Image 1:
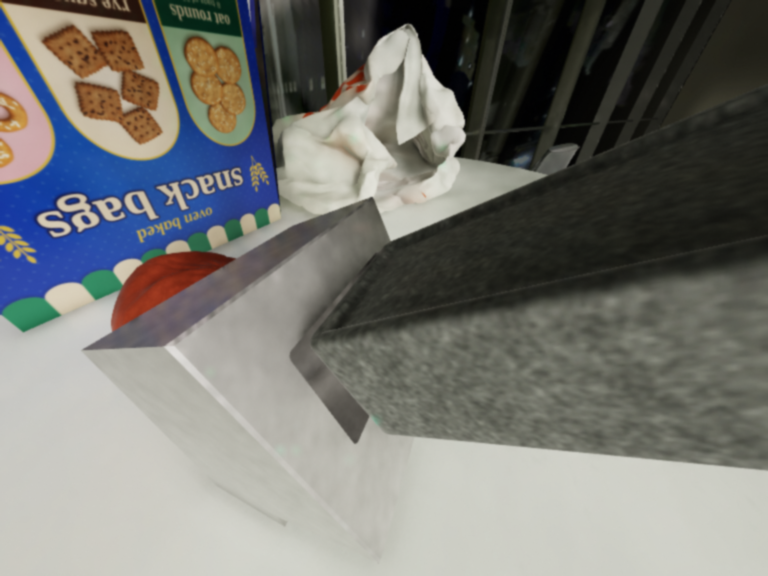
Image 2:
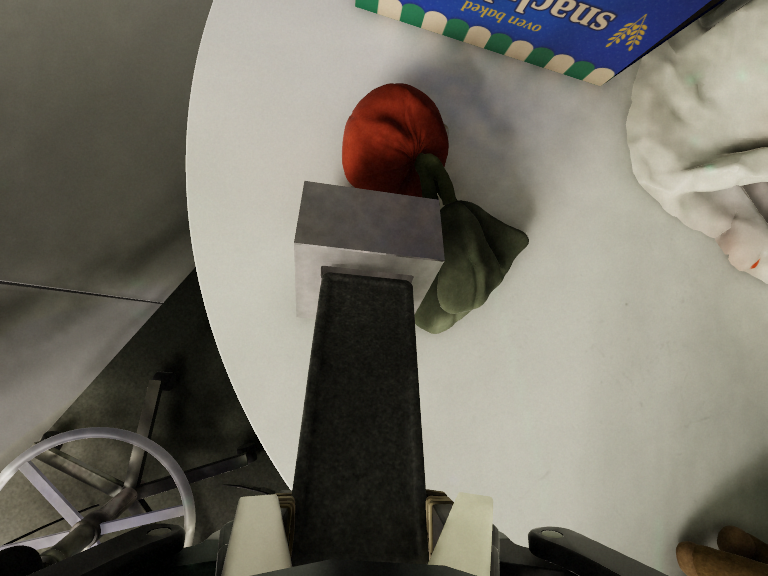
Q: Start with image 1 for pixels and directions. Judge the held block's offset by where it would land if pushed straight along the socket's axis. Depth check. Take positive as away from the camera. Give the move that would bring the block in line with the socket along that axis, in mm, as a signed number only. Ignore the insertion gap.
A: +2
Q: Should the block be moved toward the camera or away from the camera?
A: away from the camera
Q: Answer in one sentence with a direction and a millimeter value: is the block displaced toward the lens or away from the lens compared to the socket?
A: It is displaced 2 mm toward the lens.
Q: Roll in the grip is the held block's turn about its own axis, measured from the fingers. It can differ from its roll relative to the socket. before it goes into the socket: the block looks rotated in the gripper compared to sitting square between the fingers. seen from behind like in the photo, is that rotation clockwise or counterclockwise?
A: clockwise
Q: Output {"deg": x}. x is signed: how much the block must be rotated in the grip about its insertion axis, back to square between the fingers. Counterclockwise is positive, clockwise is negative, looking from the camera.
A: {"deg": 6}
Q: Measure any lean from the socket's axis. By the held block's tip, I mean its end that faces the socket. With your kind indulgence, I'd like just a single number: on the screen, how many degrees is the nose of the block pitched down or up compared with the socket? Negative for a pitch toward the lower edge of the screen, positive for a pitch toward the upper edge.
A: -5°
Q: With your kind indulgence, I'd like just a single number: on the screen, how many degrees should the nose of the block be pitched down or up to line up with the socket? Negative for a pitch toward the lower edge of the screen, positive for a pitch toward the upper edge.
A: +5°
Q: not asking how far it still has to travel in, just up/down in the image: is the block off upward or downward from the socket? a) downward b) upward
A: b
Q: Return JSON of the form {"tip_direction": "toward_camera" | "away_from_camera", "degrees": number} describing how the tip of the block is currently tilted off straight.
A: {"tip_direction": "away_from_camera", "degrees": 6}
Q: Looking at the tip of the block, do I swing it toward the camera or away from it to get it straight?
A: Toward
